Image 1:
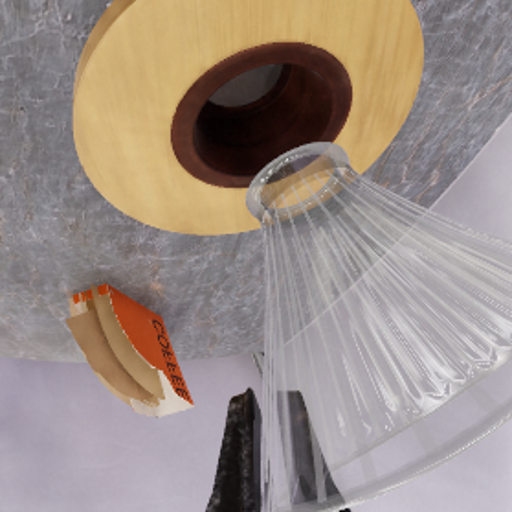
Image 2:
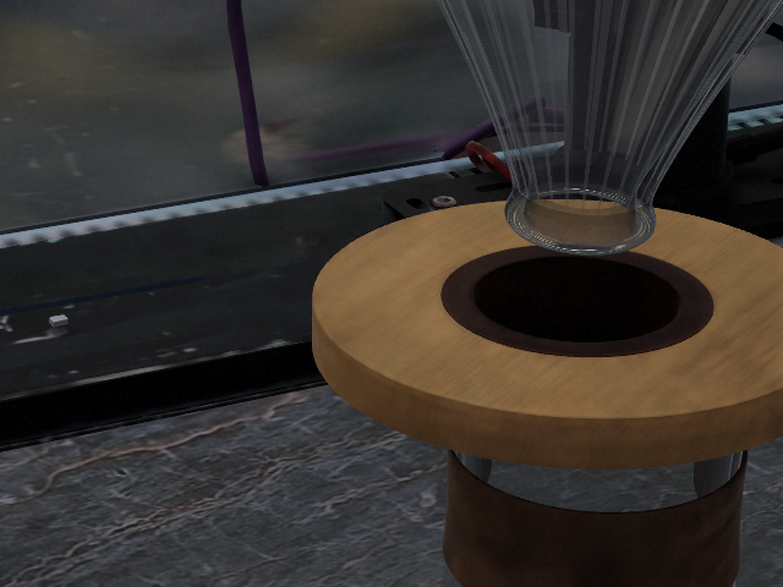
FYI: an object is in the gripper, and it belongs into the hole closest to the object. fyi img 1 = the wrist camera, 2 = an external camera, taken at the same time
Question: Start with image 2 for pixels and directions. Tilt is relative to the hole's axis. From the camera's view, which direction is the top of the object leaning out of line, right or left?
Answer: Right

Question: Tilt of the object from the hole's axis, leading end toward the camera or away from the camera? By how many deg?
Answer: 5 degrees away

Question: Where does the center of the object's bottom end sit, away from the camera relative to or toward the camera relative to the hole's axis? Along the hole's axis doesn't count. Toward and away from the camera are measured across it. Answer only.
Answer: toward

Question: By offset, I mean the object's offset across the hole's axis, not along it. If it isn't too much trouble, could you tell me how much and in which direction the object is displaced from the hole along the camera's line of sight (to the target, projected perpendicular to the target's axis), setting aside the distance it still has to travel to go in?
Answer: 5 mm toward the camera
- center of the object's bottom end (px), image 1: (296, 180)
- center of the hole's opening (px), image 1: (266, 124)
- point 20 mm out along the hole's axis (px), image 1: (289, 170)
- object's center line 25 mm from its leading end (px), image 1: (338, 247)
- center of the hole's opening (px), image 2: (577, 297)
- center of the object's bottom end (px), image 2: (579, 221)
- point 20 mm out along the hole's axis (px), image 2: (581, 215)
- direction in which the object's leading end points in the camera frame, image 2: [-0.05, 0.87, 0.49]
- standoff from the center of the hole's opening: 21 mm
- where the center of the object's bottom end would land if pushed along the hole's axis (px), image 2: (575, 306)
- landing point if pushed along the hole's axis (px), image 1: (272, 133)

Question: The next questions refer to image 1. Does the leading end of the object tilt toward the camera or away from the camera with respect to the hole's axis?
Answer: toward

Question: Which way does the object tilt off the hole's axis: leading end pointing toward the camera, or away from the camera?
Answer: toward
